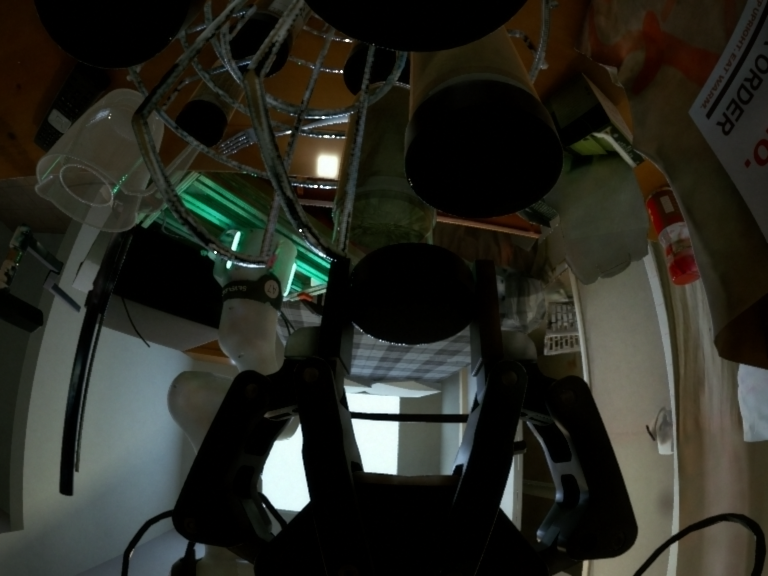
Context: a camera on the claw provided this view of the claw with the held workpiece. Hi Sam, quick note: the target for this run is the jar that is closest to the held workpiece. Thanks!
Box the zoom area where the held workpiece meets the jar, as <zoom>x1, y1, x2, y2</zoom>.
<zoom>250, 120, 530, 400</zoom>
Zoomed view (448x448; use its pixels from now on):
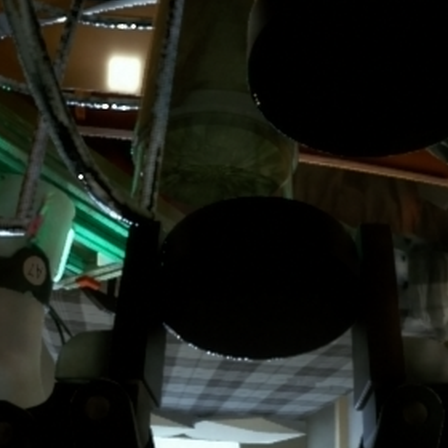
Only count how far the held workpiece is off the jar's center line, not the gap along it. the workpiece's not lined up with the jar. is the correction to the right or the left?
to the left
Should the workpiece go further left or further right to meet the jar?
left
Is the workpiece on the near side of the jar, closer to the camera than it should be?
Yes
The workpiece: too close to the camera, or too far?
Too close
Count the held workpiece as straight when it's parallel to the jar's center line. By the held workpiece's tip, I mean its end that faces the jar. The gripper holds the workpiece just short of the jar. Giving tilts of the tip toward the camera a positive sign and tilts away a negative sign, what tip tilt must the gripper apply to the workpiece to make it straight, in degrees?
+13.8°
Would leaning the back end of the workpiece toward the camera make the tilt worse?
Yes
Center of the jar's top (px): (214, 171)
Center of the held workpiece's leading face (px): (258, 266)
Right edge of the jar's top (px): (287, 173)
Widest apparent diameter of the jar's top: 146 px
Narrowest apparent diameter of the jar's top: 82 px
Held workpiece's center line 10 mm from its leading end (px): (258, 302)
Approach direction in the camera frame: [0.04, -0.91, 0.41]
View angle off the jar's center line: 55.5 degrees
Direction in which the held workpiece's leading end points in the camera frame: [0.05, -0.78, 0.62]
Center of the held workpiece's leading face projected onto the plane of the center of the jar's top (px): (259, 168)
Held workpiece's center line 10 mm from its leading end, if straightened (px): (258, 307)
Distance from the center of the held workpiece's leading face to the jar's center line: 11.4 mm
